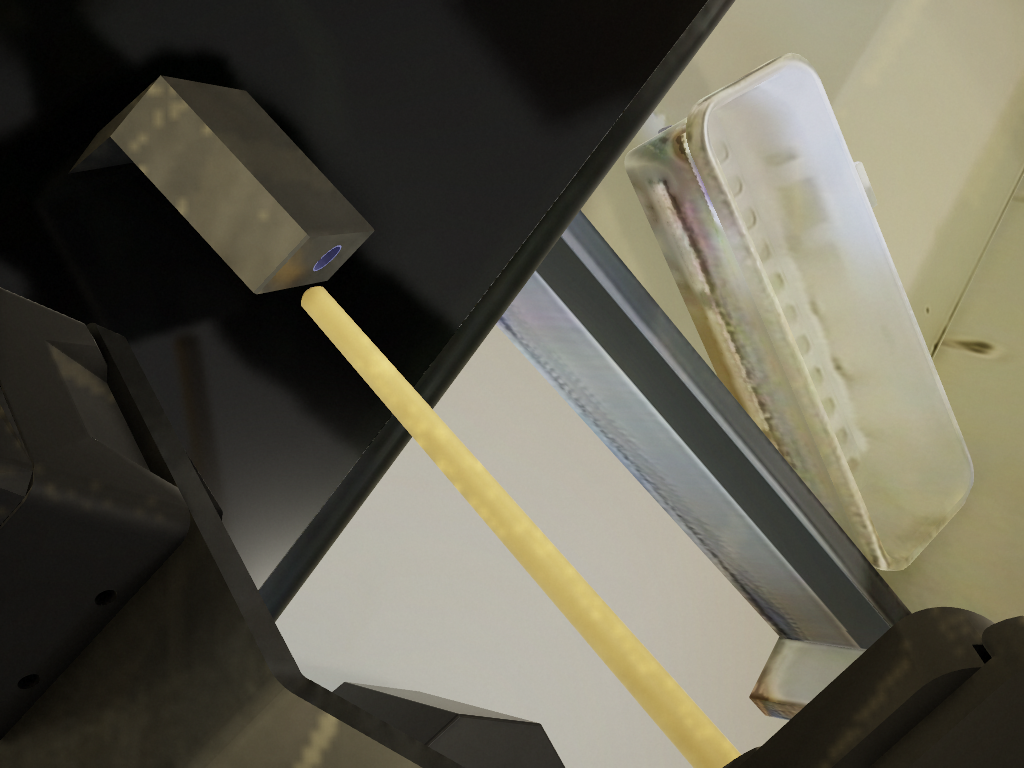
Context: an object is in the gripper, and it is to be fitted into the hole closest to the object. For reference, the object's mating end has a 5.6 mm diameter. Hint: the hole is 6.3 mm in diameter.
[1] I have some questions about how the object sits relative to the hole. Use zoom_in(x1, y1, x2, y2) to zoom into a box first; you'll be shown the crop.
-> zoom_in(180, 170, 380, 370)
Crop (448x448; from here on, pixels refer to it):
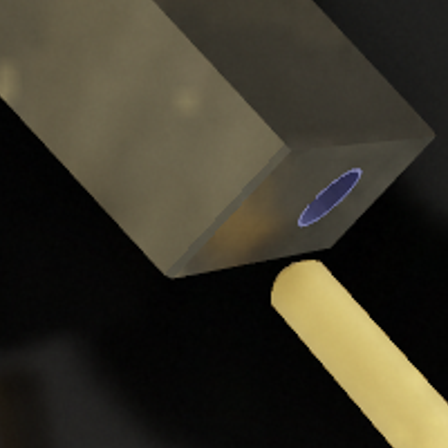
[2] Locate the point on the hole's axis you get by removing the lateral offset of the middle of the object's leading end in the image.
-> [352, 222]
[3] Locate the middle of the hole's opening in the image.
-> [329, 197]
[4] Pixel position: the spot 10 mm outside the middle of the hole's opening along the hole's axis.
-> [410, 285]
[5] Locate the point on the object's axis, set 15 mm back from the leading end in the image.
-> [397, 399]
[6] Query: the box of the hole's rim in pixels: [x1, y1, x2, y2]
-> [300, 171, 358, 223]
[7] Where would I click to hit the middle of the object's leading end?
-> [290, 277]
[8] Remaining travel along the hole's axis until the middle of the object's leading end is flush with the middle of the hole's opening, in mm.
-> 3 mm
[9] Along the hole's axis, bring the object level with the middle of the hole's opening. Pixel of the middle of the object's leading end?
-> [268, 252]
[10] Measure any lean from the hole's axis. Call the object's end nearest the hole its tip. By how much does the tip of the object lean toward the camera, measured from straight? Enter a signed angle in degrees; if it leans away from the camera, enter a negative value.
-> -18°
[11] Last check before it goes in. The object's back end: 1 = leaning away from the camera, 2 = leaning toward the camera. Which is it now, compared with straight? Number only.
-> 2
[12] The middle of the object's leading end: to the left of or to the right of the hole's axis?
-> left
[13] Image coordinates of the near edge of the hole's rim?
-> [324, 190]
